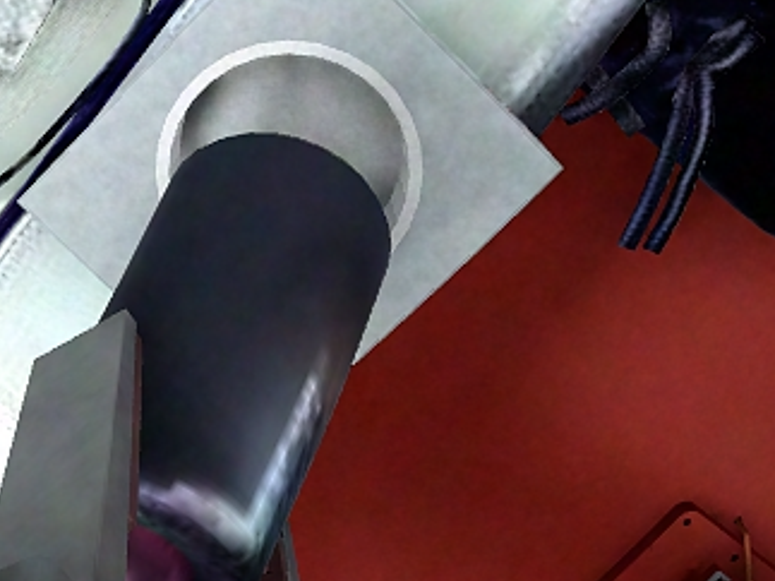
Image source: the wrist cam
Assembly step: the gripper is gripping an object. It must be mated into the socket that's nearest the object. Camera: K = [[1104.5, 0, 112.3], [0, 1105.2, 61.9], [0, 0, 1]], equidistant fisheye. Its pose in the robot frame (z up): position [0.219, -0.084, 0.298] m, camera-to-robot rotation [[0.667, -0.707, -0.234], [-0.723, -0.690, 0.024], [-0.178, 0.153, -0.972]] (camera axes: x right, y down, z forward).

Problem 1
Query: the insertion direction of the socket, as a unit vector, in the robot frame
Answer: [0.00, 0.00, -1.00]

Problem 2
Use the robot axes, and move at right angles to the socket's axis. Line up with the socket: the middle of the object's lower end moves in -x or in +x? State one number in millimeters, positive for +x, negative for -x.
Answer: 5.7

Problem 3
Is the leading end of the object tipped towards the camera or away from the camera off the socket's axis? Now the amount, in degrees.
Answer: 24 degrees towards

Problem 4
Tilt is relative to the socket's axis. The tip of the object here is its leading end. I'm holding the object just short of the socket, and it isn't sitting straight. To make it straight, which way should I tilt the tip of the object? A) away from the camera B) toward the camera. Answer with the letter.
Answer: A

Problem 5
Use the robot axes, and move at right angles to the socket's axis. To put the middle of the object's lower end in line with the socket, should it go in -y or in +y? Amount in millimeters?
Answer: 3.5 mm +y

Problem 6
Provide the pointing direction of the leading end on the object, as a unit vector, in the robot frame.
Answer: [0.44, 0.10, -0.89]

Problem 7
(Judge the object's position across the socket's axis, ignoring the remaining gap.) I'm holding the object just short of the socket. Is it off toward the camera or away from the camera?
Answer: It's off away from the camera.
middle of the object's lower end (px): (280, 220)
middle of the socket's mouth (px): (288, 173)
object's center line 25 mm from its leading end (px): (249, 293)
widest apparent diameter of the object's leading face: 220 px
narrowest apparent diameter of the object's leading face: 162 px
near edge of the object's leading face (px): (279, 130)
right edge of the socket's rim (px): (409, 184)
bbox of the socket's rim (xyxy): [169, 55, 408, 286]
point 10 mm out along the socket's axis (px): (287, 184)

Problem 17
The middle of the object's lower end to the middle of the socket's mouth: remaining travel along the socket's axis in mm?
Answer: Hard to tell when looking along the axis: about 0 to 24 mm. A side view would settle it.
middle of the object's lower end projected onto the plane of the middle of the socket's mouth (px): (282, 199)
